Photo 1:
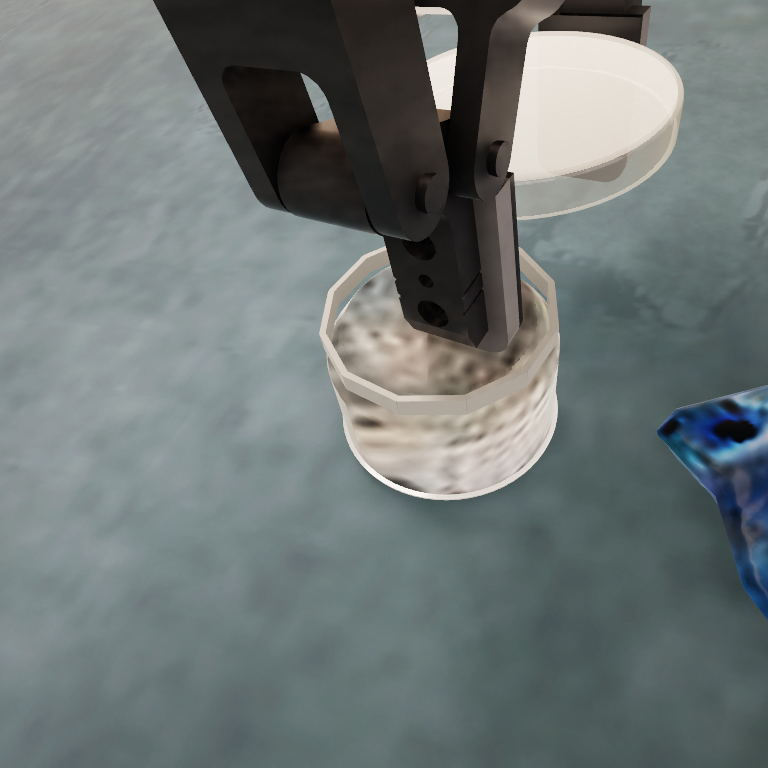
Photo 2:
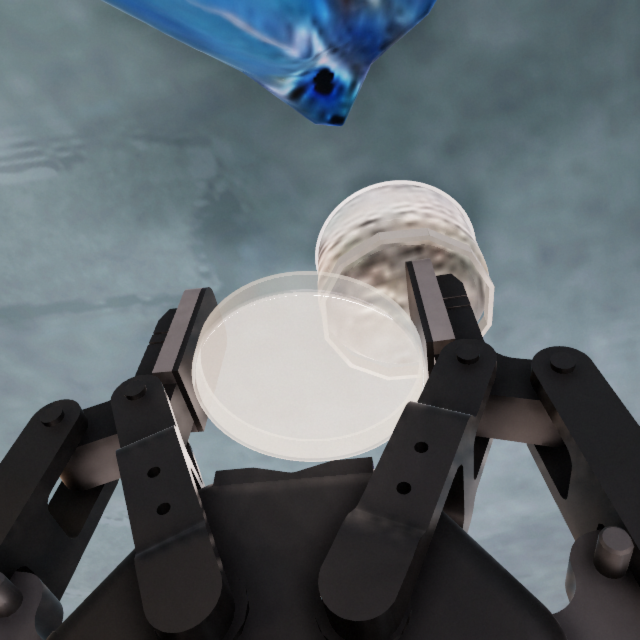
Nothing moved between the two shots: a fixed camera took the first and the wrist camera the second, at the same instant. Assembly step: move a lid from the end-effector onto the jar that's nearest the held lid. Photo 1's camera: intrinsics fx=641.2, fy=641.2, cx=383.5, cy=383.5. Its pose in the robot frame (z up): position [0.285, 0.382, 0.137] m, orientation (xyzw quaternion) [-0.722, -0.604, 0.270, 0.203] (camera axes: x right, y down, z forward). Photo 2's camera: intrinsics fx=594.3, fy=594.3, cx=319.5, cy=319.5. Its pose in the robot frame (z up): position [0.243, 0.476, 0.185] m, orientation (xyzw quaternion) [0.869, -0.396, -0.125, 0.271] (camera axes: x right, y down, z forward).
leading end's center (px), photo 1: (520, 133)
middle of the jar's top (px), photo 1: (436, 307)
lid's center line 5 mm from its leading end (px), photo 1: (519, 109)
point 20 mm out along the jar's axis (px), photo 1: (428, 234)
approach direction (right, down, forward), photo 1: [0.14, 0.62, 0.77]
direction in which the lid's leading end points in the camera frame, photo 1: [0.17, 0.65, 0.74]
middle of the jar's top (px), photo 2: (407, 313)
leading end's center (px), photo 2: (309, 366)
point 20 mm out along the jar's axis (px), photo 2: (415, 355)
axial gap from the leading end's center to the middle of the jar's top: 26.6 mm
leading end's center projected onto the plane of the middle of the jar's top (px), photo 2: (311, 309)
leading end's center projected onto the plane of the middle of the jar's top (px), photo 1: (517, 237)

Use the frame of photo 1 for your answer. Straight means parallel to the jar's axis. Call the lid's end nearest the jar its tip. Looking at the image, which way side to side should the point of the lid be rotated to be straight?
Left

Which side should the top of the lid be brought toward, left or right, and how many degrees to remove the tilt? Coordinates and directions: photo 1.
Right, 2°

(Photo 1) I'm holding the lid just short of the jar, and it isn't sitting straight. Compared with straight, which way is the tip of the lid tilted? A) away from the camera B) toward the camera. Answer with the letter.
B

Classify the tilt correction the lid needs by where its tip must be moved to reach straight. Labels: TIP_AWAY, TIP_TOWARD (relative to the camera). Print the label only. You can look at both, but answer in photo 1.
TIP_AWAY

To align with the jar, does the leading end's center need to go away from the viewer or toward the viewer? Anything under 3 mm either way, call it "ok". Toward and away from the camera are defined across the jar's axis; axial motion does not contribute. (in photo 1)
toward

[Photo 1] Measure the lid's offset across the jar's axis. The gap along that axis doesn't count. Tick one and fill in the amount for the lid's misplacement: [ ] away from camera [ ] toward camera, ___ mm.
Away from camera, 21.5 mm
